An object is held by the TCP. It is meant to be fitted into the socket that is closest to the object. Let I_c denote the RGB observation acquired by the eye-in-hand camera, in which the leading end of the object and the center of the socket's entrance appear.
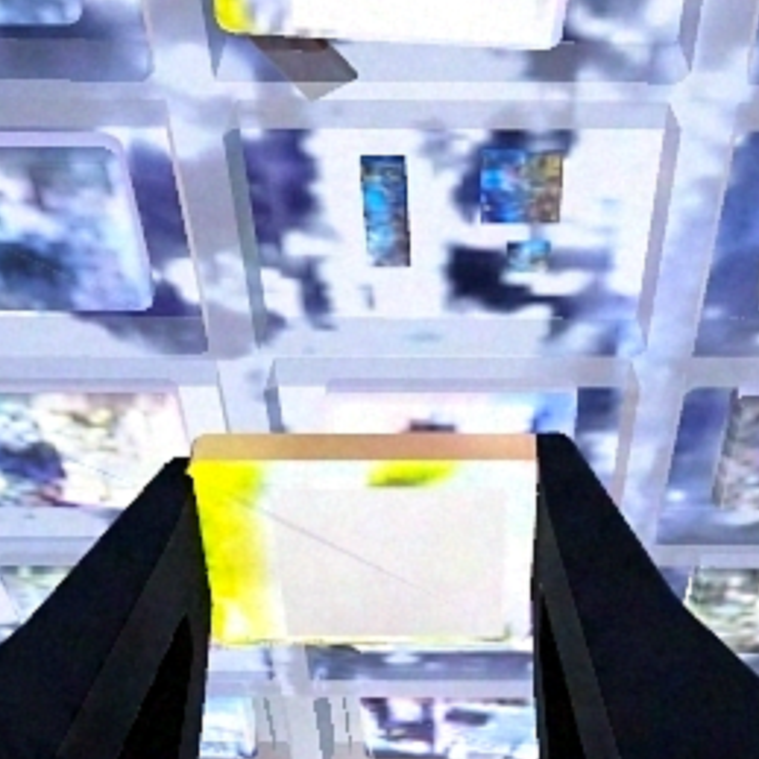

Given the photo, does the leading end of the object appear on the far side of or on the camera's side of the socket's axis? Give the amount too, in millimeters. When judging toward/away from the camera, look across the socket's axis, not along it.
3.9 mm to the far side

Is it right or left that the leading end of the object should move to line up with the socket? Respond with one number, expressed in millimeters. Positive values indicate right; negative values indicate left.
7.5

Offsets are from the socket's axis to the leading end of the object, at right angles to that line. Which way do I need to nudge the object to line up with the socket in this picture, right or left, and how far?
Right, 7.5 mm

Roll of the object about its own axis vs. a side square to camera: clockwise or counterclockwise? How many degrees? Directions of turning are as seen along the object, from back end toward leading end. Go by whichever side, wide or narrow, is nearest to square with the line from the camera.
4 deg counterclockwise

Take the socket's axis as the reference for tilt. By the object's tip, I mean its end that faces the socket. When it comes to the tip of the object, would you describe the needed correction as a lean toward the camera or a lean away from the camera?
Toward

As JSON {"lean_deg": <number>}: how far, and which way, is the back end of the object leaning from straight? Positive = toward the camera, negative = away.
{"lean_deg": 9}

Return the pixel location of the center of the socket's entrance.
(451, 252)

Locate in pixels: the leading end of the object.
(371, 522)

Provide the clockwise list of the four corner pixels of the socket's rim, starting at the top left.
(220, 127), (682, 129), (646, 356), (257, 355)

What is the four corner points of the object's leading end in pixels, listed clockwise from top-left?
(190, 427), (542, 426), (531, 607), (219, 608)

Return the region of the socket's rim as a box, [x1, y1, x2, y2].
[220, 127, 682, 356]

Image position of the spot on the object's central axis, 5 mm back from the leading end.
(369, 562)

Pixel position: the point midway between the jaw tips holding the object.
(370, 491)

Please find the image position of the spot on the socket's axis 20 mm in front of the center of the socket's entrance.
(450, 396)

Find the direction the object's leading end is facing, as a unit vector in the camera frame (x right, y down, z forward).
[-0.01, -0.65, 0.76]

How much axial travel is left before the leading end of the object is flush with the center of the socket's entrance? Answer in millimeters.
32.7 mm

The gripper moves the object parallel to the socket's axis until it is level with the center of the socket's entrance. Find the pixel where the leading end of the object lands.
(383, 273)

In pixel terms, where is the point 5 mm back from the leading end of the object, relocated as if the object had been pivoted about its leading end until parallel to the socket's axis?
(369, 567)

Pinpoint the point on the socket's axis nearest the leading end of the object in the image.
(450, 502)
